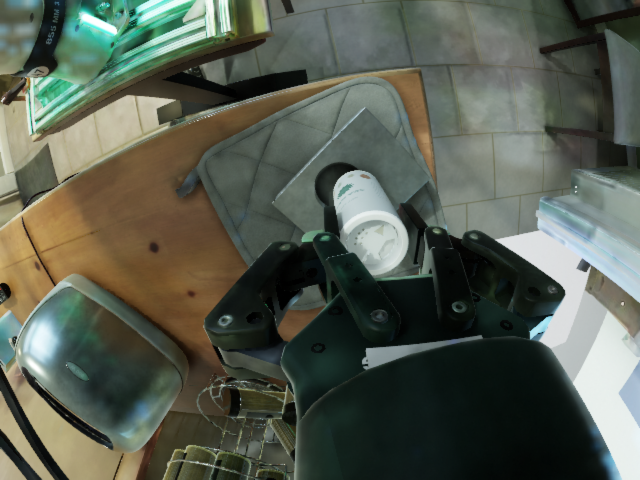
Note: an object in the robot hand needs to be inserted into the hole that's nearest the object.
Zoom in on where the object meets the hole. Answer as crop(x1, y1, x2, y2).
crop(270, 140, 430, 300)
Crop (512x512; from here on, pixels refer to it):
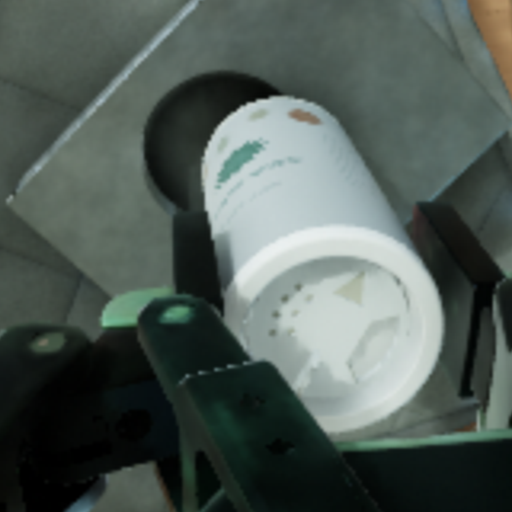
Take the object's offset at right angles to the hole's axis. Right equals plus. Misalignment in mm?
15 mm
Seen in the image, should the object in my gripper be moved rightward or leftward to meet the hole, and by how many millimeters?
Leftward, 15 mm
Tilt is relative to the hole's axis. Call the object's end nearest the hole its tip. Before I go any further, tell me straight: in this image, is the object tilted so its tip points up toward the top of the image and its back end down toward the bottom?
Yes
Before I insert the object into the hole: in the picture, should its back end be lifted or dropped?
Lifted
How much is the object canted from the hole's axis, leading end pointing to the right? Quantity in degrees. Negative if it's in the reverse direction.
-1
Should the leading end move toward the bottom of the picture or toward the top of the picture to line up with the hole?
Up
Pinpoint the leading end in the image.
(279, 171)
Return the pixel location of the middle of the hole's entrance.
(224, 154)
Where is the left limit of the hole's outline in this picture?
(139, 153)
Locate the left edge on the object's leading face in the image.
(202, 170)
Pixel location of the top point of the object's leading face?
(283, 96)
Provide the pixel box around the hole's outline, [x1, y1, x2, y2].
[140, 71, 308, 234]
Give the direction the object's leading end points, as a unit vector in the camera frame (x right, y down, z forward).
[0.02, -0.49, 0.87]
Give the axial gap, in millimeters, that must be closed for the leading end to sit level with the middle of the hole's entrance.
Can't tell exactly from nearly end-on: probably 0 to 22 mm. A look from the side would settle it.
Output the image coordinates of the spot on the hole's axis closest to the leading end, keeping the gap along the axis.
(224, 157)
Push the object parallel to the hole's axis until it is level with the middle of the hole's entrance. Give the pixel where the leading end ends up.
(278, 168)
